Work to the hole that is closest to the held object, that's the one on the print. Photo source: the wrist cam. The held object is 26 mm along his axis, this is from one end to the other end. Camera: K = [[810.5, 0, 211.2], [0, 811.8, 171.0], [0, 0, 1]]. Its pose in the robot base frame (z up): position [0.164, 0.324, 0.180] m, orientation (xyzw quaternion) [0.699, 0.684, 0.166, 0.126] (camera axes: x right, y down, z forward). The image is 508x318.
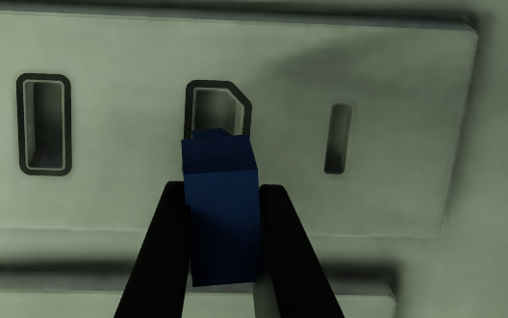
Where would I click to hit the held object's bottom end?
[214, 168]

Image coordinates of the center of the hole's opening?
[217, 131]

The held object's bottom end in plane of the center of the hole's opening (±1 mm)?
No

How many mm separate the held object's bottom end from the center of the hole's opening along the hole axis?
19.0 mm

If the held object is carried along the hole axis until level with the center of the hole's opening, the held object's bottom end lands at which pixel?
[209, 133]

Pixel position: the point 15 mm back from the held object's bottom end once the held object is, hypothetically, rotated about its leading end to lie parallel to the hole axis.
[220, 201]

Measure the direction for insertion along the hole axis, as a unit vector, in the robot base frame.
[0.00, 0.00, -1.00]

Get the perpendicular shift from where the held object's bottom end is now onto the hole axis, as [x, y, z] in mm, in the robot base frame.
[-0.4, 1.7, 0.0]

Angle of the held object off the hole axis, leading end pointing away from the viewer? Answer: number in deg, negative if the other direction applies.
1

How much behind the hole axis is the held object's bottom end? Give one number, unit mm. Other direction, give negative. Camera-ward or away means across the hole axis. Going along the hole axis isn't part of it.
0.2

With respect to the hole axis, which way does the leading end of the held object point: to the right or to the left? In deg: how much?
0°

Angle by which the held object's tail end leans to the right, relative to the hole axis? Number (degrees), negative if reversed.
0

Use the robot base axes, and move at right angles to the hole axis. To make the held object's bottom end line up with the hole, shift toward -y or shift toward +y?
+y
